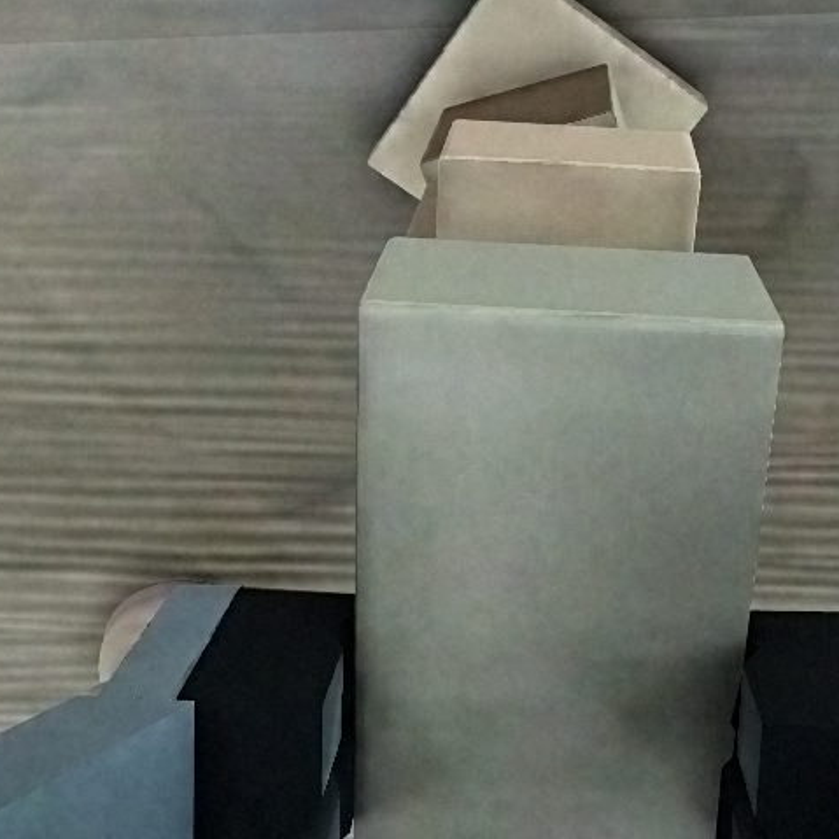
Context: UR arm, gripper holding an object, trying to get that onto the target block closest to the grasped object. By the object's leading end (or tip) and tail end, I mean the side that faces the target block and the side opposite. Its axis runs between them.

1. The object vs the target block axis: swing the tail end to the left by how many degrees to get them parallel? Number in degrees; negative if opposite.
+1
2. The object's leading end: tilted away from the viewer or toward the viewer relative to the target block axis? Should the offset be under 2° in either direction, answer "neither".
Away
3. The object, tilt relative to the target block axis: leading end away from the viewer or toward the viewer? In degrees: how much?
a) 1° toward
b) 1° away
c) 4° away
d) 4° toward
c
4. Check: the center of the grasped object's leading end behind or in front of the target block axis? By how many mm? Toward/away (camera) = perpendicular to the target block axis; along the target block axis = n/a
In front, 4 mm
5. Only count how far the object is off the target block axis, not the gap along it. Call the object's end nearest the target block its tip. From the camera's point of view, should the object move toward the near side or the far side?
Toward the far side.
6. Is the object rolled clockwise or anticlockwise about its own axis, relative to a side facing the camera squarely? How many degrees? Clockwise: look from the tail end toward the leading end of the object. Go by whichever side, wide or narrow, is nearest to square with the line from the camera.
Clockwise, 3°
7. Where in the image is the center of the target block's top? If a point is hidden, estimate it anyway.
(553,412)
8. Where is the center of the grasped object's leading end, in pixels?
(547,572)
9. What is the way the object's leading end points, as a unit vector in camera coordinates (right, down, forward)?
[0.01, -0.26, 0.96]
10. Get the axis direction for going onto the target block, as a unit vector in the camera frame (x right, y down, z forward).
[0.04, -0.33, 0.94]
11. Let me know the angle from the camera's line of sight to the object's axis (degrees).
36°
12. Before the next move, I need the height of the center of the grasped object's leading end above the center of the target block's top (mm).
32 mm
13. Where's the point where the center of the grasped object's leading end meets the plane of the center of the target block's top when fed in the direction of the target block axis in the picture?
(554,382)
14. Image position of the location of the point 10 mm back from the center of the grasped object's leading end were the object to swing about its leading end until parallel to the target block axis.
(544,660)
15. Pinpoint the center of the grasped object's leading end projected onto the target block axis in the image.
(546,609)
